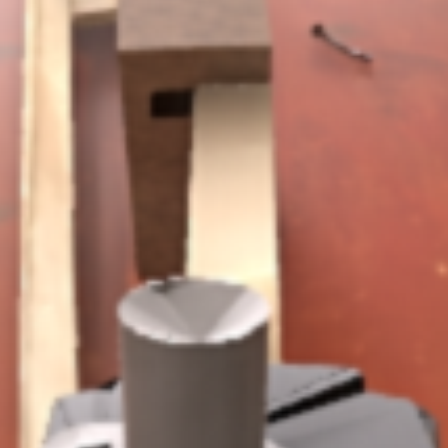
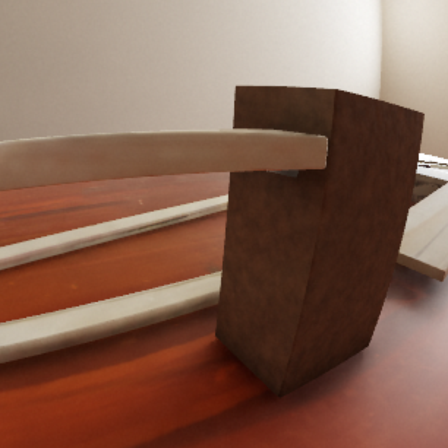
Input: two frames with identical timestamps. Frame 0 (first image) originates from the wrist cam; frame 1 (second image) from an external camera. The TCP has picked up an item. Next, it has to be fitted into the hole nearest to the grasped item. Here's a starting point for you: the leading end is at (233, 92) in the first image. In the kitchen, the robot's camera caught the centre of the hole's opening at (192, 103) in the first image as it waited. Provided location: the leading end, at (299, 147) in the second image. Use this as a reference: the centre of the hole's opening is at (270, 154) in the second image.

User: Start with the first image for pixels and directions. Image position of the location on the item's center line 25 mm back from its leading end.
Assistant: (233, 171)

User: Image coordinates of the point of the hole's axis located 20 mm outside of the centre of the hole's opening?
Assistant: (195, 164)

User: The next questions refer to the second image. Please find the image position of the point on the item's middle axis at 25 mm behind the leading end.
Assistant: (191, 147)

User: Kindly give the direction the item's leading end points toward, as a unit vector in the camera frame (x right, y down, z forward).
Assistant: [0.91, -0.13, 0.40]

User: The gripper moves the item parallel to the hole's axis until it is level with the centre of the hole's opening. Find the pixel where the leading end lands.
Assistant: (300, 147)

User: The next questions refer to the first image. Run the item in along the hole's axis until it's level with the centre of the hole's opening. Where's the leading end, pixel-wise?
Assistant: (233, 92)

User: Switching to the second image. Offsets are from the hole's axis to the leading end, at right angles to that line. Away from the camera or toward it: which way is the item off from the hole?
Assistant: toward

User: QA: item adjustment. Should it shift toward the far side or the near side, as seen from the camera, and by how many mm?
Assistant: Far side, 9.3 mm

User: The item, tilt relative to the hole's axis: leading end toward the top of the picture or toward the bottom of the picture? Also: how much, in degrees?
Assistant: down, 1°

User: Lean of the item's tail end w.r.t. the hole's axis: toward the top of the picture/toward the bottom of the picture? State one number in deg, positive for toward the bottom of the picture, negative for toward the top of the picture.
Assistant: -1

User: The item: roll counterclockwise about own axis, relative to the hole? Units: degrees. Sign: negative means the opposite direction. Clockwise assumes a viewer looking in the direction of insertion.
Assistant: 2

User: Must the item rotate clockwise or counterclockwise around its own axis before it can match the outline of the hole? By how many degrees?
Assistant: clockwise, 2°

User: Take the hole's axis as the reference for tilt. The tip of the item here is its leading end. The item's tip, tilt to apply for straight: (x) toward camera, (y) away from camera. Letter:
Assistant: y

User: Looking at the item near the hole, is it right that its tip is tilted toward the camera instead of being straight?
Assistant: Yes

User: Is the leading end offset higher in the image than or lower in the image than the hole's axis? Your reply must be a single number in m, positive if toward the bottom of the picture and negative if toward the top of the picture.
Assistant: -0.0015
